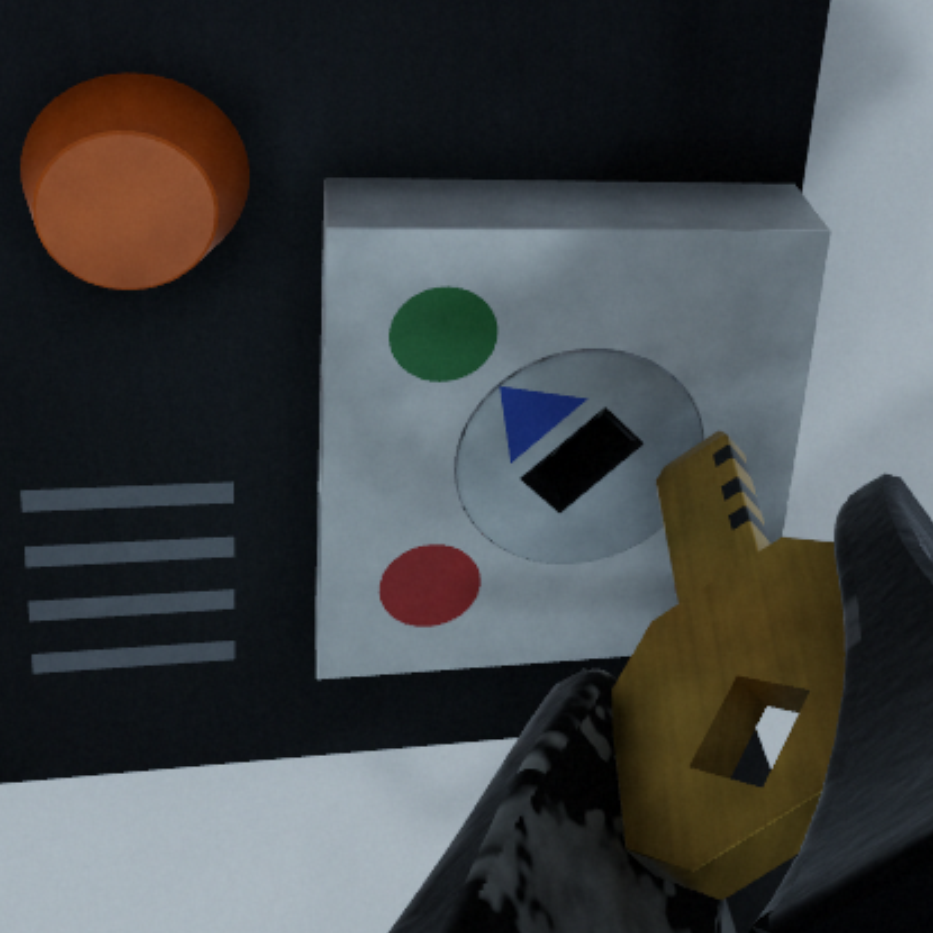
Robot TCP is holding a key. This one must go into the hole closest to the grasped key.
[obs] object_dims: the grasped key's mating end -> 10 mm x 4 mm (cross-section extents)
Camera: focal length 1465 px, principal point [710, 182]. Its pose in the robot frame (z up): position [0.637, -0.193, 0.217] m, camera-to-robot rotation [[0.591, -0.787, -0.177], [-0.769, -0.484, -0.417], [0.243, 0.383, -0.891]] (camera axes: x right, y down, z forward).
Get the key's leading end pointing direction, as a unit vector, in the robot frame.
[0.08, -0.06, -0.99]
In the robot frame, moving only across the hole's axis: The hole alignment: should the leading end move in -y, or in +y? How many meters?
0.0072 m +y
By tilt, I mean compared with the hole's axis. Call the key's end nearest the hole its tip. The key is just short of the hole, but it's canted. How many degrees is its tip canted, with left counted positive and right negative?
-6°
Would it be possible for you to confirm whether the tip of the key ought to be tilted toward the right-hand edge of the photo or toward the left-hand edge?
It ought to be tilted toward the left-hand edge.
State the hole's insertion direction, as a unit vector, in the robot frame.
[0.00, 0.00, -1.00]
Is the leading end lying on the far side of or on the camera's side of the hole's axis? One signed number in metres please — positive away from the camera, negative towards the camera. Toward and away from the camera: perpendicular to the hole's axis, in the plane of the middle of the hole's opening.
-0.0006
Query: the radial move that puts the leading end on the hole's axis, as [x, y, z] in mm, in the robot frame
[-10.5, 7.2, 0.0]
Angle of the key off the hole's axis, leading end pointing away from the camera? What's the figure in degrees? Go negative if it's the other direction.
0
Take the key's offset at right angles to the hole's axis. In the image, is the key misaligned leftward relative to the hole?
No
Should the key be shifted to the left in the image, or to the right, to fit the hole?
It should be shifted to the left.
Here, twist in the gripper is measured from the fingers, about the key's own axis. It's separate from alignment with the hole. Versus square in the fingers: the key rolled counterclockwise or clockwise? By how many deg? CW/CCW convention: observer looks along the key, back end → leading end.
1° clockwise
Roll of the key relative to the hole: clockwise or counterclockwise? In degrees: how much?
3° clockwise
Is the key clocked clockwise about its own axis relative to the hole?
Yes
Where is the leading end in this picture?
[696, 453]
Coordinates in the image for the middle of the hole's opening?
[582, 460]
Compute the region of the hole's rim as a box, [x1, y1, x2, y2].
[527, 413, 636, 507]
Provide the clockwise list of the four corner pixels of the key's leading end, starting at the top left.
[657, 466], [721, 423], [735, 440], [672, 482]
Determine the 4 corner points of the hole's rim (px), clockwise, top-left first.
[527, 478], [604, 413], [636, 443], [560, 507]
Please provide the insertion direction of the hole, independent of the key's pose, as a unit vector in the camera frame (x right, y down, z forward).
[-0.24, -0.38, 0.89]
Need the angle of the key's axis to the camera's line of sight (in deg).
36
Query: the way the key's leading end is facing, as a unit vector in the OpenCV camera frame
[-0.15, -0.42, 0.90]
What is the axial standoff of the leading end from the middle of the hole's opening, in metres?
0.0075
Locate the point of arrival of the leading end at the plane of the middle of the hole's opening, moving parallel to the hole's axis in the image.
[681, 418]
